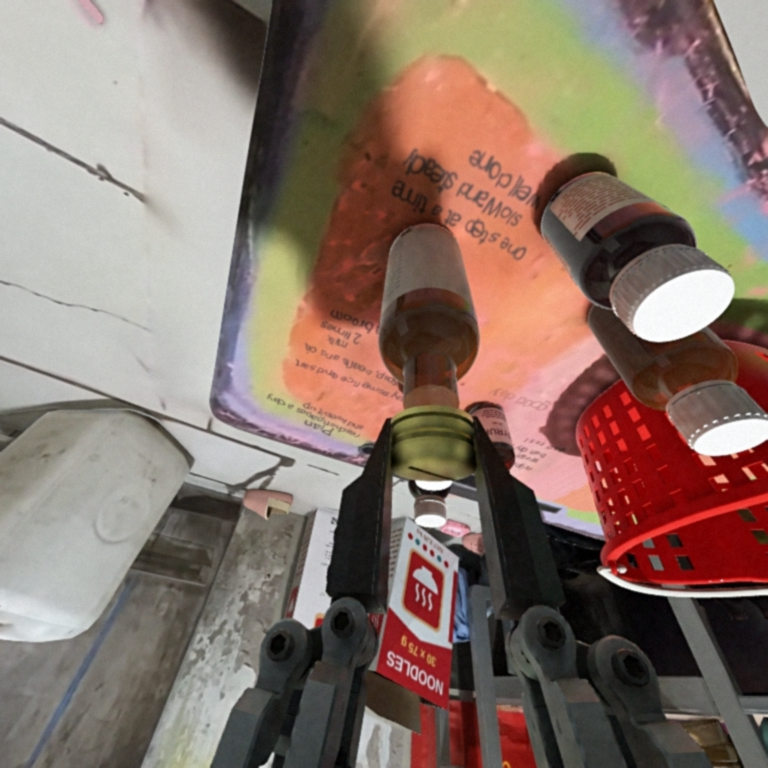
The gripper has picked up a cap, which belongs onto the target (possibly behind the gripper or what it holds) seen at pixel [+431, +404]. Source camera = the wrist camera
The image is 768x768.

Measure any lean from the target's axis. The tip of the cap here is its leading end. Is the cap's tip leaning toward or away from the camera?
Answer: It's leaning toward the camera.
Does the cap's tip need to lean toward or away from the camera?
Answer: It needs to lean away from the camera.
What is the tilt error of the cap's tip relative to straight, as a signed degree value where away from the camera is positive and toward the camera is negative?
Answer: -14.1°
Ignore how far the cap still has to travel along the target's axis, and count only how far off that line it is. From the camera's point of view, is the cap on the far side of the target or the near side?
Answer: The near side
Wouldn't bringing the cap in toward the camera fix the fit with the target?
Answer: No
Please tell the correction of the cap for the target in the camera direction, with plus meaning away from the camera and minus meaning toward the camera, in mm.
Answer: +2 mm
